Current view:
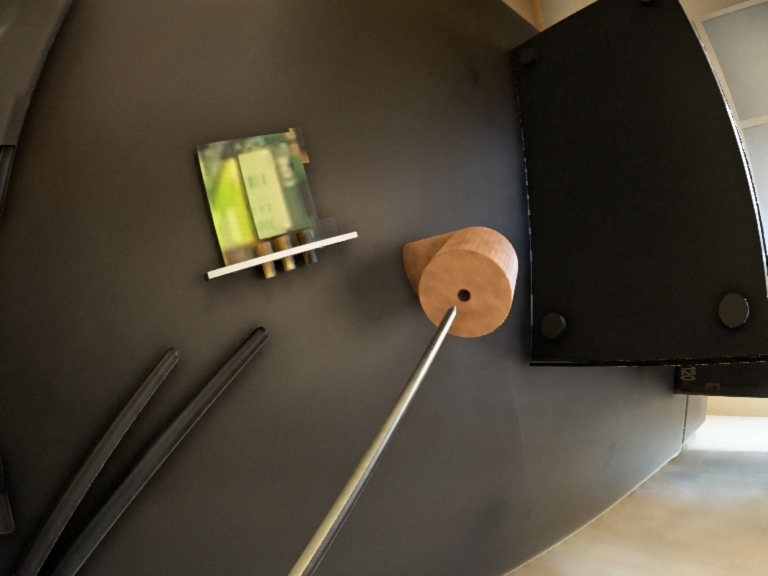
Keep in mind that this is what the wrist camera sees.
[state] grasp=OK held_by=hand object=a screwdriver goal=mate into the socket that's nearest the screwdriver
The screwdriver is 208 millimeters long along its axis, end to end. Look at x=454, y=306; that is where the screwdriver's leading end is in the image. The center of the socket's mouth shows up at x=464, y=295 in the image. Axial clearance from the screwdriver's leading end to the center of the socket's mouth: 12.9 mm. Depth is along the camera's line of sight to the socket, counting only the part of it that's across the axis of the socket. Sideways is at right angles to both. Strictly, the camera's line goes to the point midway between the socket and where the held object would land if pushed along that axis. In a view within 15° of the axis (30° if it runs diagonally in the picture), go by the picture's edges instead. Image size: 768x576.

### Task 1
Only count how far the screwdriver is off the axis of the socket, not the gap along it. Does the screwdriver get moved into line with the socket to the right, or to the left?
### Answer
right
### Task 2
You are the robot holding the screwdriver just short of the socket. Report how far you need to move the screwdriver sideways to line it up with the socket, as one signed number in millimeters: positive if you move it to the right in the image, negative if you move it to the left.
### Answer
+2 mm
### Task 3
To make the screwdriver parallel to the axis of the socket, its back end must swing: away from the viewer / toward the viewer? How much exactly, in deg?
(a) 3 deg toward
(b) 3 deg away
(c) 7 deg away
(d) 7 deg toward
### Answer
a
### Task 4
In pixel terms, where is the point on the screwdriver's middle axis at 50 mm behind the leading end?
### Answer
x=417, y=376
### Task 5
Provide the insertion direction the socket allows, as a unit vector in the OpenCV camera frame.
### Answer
[0.37, -0.36, 0.86]
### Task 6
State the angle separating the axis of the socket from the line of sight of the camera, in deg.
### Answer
25 deg
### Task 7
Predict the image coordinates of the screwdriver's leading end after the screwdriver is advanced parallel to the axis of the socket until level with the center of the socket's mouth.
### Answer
x=460, y=294
